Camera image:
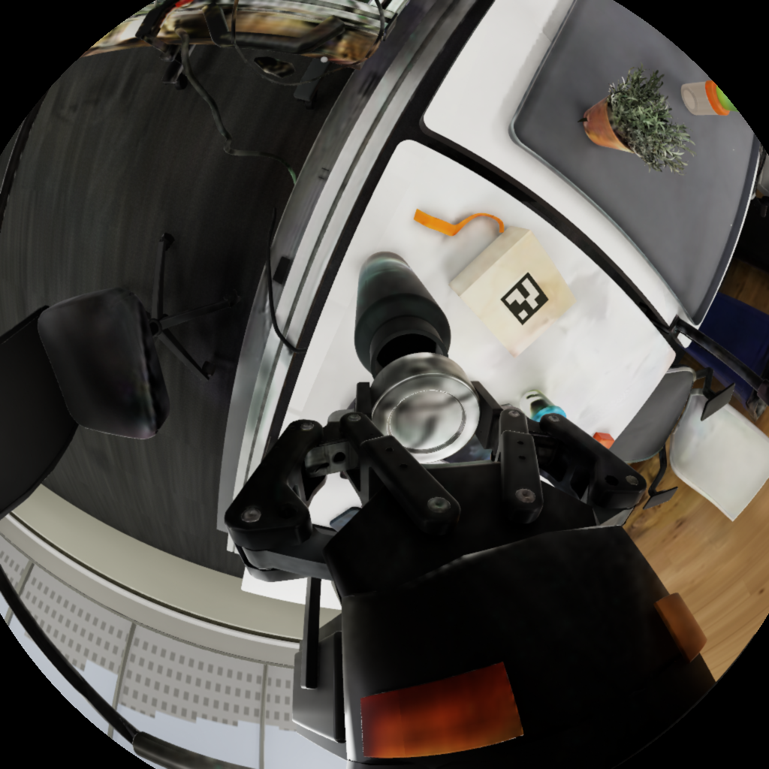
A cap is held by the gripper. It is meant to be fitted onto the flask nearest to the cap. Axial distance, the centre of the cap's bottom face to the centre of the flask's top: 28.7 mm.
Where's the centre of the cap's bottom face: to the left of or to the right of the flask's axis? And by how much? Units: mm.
right, 0.3 mm

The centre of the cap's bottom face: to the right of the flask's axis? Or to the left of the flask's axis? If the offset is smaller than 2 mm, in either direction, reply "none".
none

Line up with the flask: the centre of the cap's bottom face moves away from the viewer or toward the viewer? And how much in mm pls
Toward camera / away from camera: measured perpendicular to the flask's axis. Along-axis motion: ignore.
toward, 5.2 mm

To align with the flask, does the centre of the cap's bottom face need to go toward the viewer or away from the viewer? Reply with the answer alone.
toward
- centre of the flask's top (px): [410, 366]
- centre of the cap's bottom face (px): [420, 399]
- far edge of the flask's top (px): [418, 397]
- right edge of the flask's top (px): [448, 355]
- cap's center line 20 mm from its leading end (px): [426, 422]
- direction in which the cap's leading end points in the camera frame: [-0.07, -0.51, 0.86]
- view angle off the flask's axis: 30°
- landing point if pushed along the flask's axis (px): [412, 373]
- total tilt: 2°
